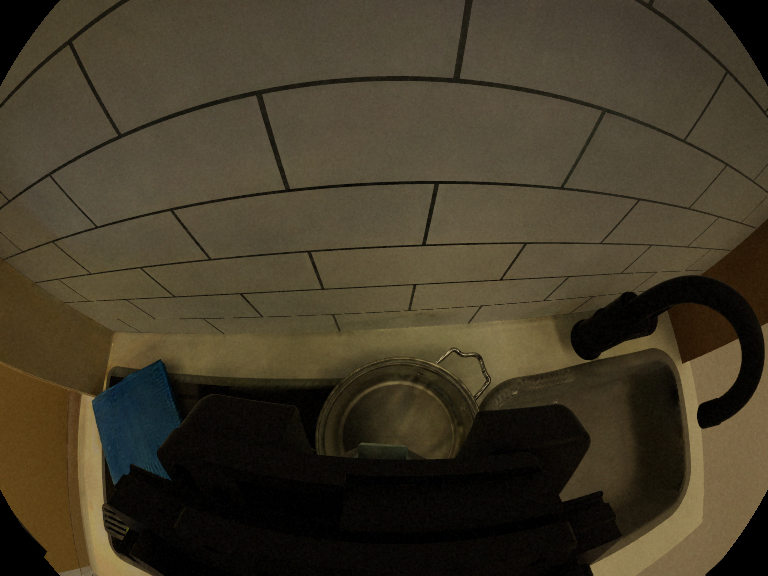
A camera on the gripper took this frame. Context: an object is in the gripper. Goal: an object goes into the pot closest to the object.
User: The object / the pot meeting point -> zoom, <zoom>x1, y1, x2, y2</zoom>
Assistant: <zoom>180, 166, 590, 576</zoom>
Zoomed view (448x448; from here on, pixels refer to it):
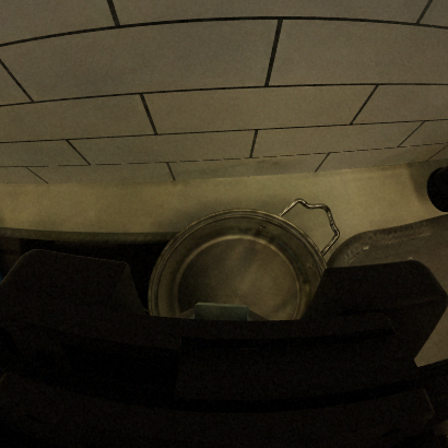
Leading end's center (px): (220, 325)
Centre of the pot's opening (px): (242, 298)
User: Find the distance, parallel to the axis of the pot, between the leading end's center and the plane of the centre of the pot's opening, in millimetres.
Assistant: Can't tell exactly when looking along the axis: roughly 0 to 17 mm. A look from the side would help.
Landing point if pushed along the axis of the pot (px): (220, 323)
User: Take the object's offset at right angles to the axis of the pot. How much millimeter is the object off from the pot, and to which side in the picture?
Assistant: 11.4 mm to the left
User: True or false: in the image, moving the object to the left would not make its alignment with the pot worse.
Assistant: False
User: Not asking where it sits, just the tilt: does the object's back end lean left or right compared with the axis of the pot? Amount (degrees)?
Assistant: Can't tell exactly from this view: probably between 55° left and 20° right. A closer look or another angle would help.
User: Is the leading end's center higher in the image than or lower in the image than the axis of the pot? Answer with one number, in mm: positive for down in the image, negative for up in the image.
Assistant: 14.2
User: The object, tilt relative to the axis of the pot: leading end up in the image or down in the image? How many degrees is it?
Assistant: Can't tell exactly from this view: probably between 57° up and 18° down. A closer look or another angle would help.
